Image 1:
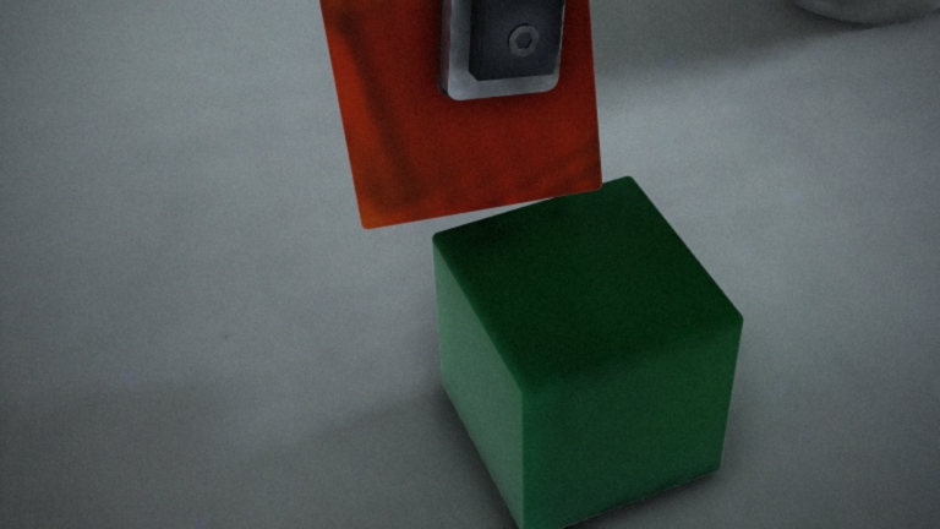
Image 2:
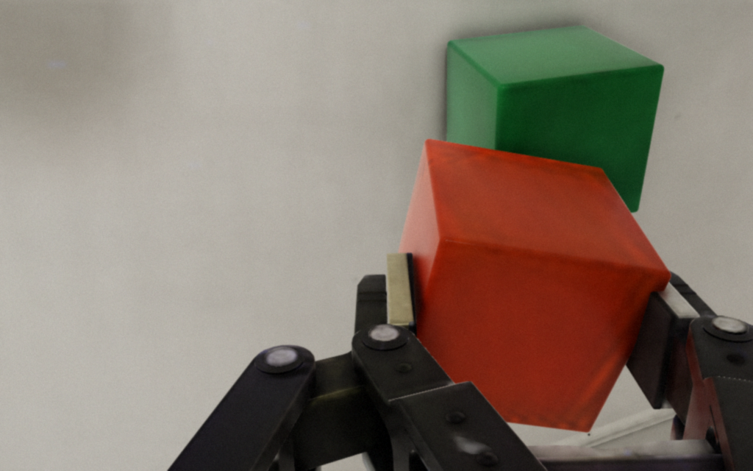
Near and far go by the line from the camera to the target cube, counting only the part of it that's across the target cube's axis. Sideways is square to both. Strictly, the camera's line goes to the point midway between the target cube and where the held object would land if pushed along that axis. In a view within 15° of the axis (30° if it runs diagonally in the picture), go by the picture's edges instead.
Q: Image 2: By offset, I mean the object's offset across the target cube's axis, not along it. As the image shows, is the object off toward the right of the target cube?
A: No

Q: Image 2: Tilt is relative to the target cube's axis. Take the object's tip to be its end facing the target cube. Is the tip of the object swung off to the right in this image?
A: Yes.

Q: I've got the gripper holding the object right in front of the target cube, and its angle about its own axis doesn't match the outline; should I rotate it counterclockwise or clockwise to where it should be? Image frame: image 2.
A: Rotate it 13° counterclockwise.

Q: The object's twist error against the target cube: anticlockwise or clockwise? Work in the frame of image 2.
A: The twist error is clockwise.

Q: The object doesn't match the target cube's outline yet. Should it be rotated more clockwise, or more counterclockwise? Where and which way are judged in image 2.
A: It should be rotated more counterclockwise.

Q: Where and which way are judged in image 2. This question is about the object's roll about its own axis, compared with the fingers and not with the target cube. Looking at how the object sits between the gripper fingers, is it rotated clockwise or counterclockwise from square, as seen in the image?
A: Clockwise

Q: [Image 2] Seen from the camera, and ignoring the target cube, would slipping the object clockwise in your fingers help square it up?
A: No
